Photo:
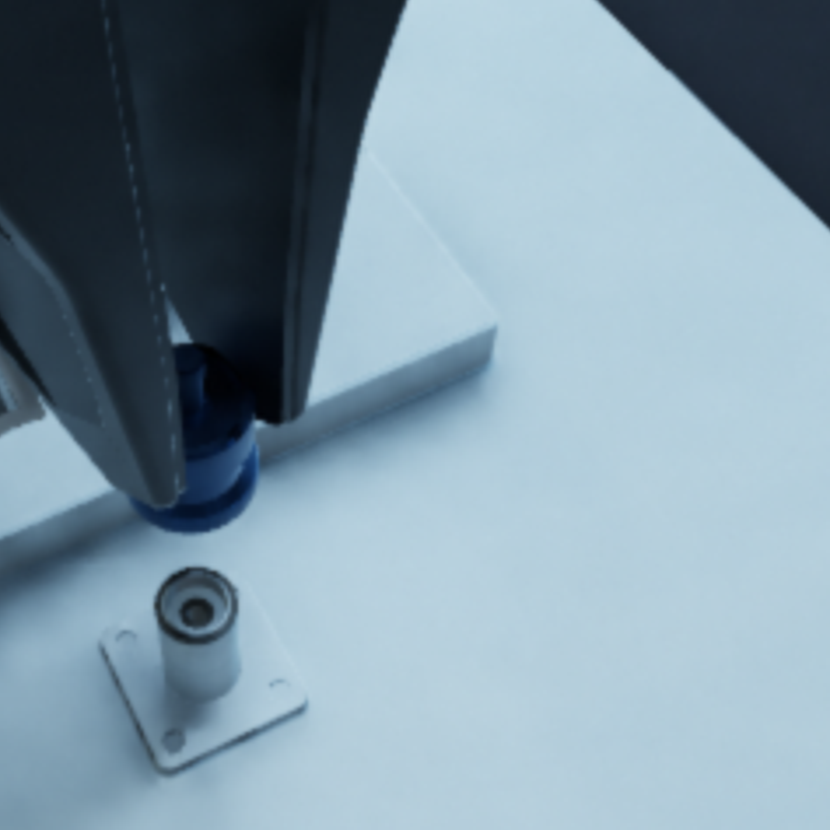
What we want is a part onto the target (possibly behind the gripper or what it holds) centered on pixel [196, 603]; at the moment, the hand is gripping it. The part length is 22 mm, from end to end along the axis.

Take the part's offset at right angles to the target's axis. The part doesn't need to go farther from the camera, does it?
No, it doesn't.

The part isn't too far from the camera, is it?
Yes, it is.

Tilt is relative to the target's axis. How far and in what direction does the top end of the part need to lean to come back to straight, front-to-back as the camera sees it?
3° away from the camera

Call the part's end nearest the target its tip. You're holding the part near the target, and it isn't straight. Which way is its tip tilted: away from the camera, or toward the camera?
away

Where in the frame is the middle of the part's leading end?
[190, 473]

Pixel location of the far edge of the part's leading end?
[185, 414]

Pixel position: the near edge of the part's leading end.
[196, 536]

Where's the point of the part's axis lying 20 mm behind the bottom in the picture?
[185, 367]

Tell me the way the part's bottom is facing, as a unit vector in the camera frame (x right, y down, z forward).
[0.03, 0.59, 0.81]

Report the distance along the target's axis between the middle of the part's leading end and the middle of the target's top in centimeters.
0.76 cm

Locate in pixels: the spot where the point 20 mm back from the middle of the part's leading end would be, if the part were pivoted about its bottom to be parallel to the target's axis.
[180, 357]

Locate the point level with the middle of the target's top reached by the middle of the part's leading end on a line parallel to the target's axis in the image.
[193, 511]
